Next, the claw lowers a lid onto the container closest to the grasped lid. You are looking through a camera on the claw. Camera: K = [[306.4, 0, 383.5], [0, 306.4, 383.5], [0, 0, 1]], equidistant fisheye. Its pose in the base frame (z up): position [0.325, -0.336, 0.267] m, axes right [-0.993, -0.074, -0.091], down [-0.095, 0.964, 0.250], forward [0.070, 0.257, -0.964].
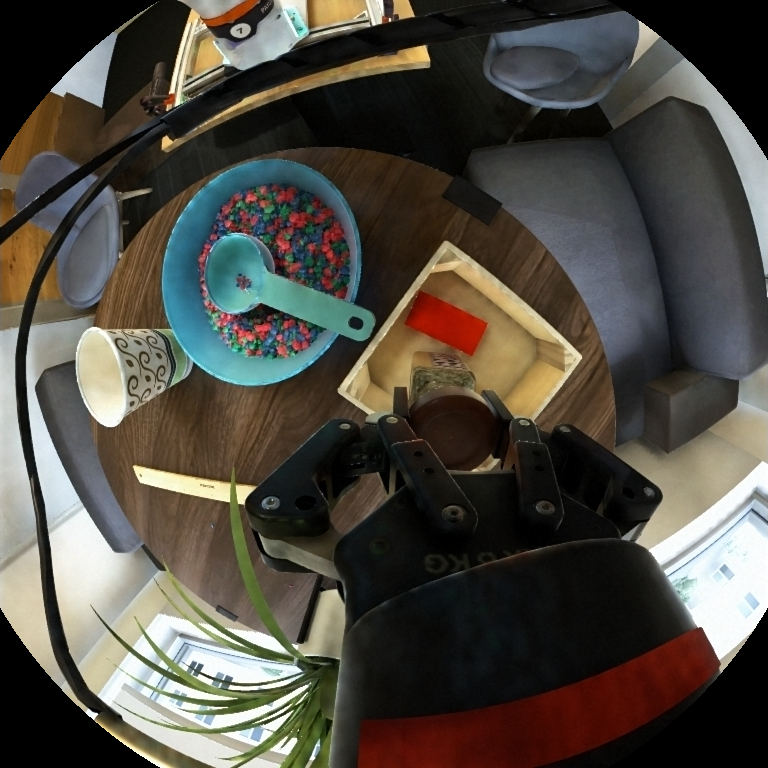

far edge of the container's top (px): (452, 445)

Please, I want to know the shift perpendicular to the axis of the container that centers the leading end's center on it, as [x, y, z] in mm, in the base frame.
[-0.3, 2.0, 0.0]
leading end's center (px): (448, 428)
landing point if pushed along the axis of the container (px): (444, 413)

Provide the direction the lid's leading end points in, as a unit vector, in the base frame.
[0.04, -0.11, -0.99]

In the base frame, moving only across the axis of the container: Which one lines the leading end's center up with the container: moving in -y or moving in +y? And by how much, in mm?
+y, 2.0 mm
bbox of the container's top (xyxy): [411, 385, 476, 446]
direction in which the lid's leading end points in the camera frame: [0.06, -0.36, 0.93]
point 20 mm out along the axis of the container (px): (448, 430)
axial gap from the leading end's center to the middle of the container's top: 21.7 mm

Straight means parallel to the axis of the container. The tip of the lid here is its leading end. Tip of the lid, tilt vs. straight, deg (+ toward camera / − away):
7°

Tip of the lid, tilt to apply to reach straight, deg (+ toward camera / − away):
-7°
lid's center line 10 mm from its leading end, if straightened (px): (450, 436)
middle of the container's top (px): (444, 416)
